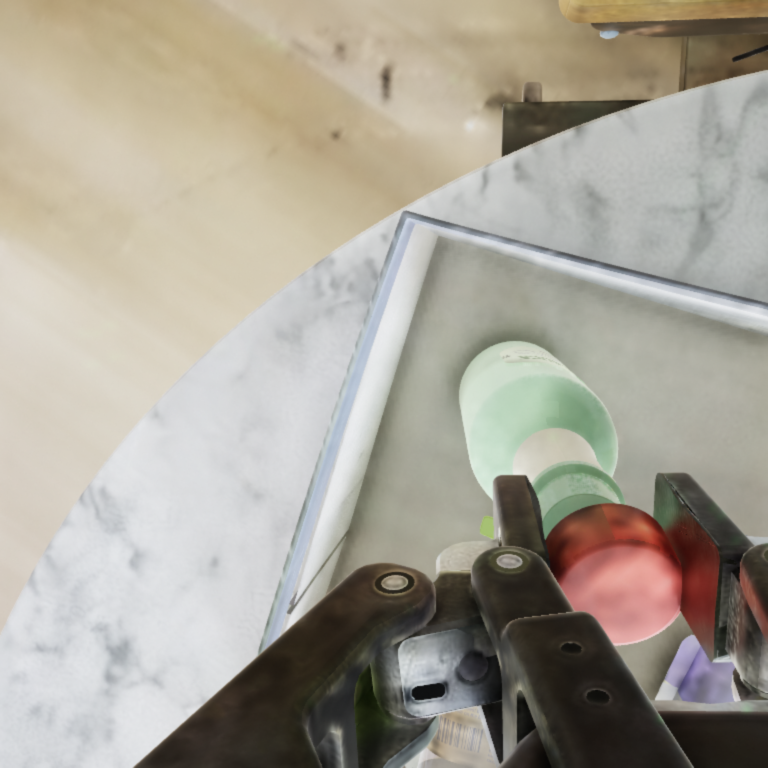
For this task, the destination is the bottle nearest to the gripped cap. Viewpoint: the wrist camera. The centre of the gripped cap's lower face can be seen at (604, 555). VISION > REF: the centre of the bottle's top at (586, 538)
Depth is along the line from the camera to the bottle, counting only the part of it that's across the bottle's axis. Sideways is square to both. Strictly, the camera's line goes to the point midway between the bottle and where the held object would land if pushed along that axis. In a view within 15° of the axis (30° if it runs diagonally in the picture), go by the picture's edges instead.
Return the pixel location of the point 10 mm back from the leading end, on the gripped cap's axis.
(616, 585)
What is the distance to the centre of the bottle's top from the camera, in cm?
18.2 cm
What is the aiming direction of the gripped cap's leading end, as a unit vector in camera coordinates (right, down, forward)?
[0.03, -0.39, 0.92]
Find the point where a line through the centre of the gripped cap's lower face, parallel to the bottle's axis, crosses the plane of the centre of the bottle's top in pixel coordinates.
(596, 535)
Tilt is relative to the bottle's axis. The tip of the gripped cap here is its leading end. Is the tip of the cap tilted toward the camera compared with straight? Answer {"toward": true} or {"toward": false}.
{"toward": true}
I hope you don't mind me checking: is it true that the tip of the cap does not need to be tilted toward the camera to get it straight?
Yes
